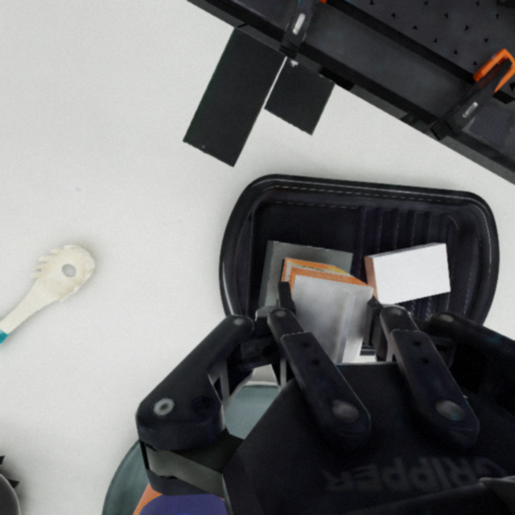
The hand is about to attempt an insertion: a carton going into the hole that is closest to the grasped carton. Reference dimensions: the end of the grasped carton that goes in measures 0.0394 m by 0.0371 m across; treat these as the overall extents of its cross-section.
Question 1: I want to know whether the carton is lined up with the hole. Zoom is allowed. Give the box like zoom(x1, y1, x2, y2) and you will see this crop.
zoom(280, 160, 510, 390)
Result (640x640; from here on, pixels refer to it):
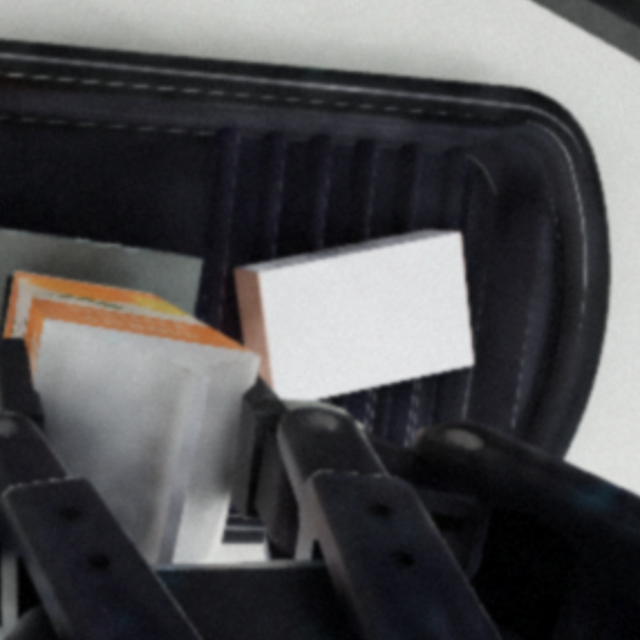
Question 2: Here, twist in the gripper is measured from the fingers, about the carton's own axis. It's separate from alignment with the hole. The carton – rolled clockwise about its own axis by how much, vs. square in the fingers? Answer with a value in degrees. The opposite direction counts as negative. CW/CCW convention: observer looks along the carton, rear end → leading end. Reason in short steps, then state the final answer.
Across its leading end, its midline runs from (60,409) to (84,282)
Square in the fingers, that would run from (72,410) to (71,281)
So it's rolled about 11° clockwise
=> 11
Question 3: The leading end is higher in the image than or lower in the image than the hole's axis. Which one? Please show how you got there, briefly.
Leading end at (72,346), hole at (64,348)
Gap along the axis ≈ 8.3 mm
Pushed straight in, it lands at (64,340)
Its miss has a component of 8.2 px toward the top of the picture
Scale that way ≈ 3.37 px/mm
Offset = 8.2 / 3.37 = 2.4 mm
=> Higher
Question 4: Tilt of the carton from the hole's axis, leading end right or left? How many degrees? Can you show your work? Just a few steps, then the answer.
Leading end at (72,346)
50 mm back along its center line: (106,393)
If it were straight, that would be at (138,391)
The difference has a component of 31.3 px left
At about 4.45 px/mm, that's 31.3 / 4.45 = 7.0 mm
Its rear end leans asin(7.0 / 50) = 8° that way, so its leading end points right
=> Right, 8 deg
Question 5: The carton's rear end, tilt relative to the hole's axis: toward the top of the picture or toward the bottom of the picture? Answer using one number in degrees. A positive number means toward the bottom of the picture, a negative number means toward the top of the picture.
0
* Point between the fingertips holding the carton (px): (104,374)
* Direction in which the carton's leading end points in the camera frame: [0.03, -0.11, 0.99]
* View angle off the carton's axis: 14 deg
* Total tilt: 8 deg
